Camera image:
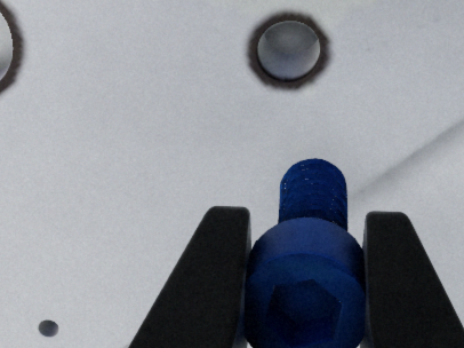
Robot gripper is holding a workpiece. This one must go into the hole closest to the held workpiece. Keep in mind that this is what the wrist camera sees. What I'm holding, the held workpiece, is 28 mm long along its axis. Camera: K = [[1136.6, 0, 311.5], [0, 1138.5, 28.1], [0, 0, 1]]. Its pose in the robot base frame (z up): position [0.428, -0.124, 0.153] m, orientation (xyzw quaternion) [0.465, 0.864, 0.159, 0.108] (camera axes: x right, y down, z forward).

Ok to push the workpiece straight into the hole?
No. Swing the workpiece's back end 5° farther from the camera, pivoting on its leading end. Move the workpiece 5.1 mm left and 2.4 mm closer to the camera. Then slide it straight in.

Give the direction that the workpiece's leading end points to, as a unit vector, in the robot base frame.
[0.08, 0.05, -1.00]

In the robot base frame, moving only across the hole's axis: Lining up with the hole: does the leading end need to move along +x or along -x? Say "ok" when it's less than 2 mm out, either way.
ok
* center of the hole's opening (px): [288, 51]
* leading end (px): [313, 187]
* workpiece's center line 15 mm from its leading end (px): [309, 247]
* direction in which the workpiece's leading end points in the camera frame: [0.03, -0.29, 0.96]
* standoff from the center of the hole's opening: 33.4 mm
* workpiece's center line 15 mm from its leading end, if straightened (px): [308, 259]
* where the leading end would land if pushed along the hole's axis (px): [322, 70]
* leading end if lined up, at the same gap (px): [271, 165]
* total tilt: 5°
